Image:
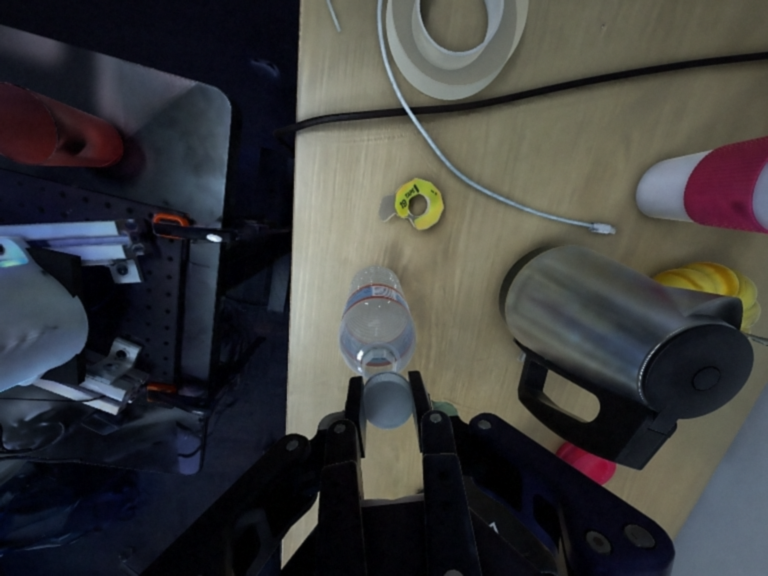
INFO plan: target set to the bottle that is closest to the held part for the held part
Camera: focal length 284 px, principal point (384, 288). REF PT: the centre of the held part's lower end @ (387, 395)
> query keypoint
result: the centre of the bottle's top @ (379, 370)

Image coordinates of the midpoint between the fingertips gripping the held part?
(386, 387)

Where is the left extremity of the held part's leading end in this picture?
(362, 396)

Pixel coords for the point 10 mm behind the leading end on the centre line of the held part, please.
(387, 403)

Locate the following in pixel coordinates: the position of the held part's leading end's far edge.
(388, 419)

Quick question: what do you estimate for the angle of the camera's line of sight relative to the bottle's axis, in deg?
33°

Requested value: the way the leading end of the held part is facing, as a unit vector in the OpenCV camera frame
[-0.01, -0.07, 1.00]

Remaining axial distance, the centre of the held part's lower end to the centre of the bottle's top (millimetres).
26.0 mm

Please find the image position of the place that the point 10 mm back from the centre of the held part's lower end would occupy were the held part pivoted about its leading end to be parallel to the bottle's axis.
(388, 407)

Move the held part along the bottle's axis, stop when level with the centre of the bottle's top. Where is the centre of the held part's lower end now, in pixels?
(385, 369)

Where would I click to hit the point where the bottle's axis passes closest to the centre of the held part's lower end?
(380, 396)

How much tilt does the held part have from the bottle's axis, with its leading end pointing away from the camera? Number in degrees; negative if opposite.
13

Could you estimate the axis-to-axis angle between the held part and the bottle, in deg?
13°
